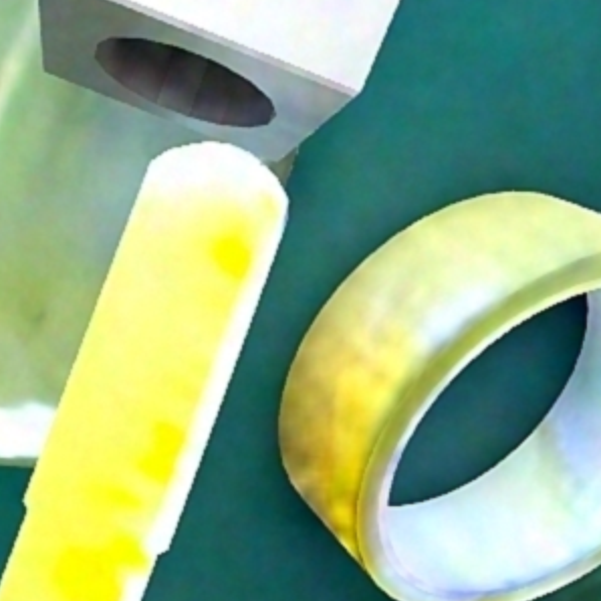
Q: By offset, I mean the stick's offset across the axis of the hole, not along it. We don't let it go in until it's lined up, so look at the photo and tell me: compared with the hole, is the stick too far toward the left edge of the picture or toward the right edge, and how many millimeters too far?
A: Toward the right edge, 9.7 mm
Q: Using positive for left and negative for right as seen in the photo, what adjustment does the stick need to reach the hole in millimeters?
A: +9.7 mm
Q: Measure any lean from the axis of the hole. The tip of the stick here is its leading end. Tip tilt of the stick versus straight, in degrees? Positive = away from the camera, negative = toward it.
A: +22°
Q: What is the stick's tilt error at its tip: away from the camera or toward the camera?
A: The tip is off by 22° away from the camera.
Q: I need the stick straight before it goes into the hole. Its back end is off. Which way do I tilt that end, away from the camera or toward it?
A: Away from the camera.
